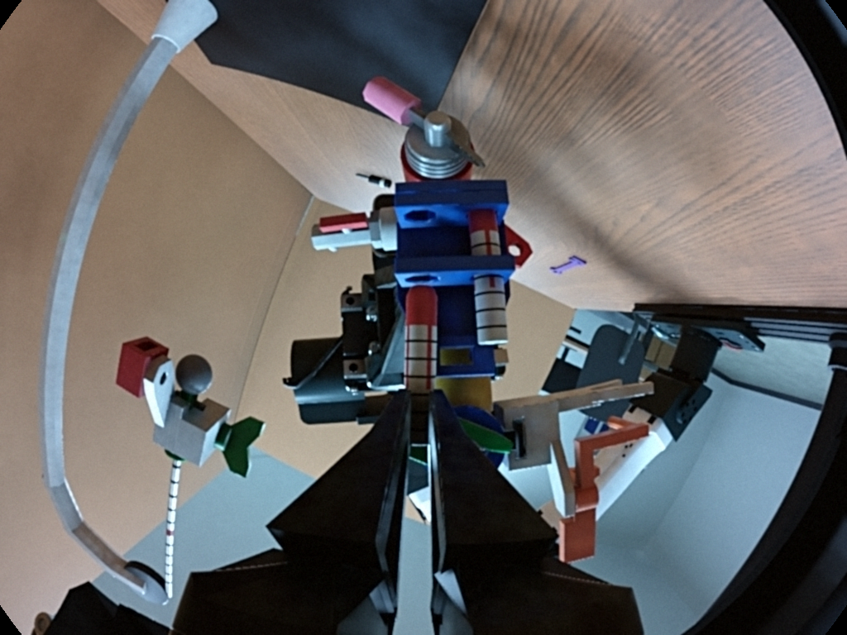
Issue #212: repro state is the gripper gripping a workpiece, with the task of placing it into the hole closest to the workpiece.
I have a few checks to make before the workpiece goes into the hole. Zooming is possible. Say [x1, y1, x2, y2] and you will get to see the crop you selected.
[310, 230, 500, 420]
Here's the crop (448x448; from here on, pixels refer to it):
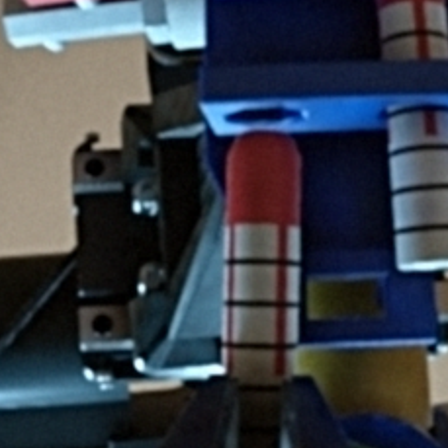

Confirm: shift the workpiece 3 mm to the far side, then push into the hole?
Not yet. Swing the workpiece's back end 4° right, pivoting on its leading end. Then make that move, and slide it straight in.

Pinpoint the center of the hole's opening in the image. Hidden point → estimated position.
(265, 116)

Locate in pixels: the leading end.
(264, 133)

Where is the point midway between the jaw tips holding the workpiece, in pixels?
(260, 409)

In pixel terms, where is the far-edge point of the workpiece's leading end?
(264, 140)

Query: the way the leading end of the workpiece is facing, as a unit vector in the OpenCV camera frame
[0.02, -0.99, 0.13]

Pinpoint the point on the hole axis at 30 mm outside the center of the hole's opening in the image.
(275, 349)

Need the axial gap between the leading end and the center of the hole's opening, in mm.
3 mm

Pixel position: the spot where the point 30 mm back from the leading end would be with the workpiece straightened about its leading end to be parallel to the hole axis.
(274, 373)

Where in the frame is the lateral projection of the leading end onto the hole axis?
(266, 138)

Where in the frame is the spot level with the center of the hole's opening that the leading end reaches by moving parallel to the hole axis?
(263, 111)
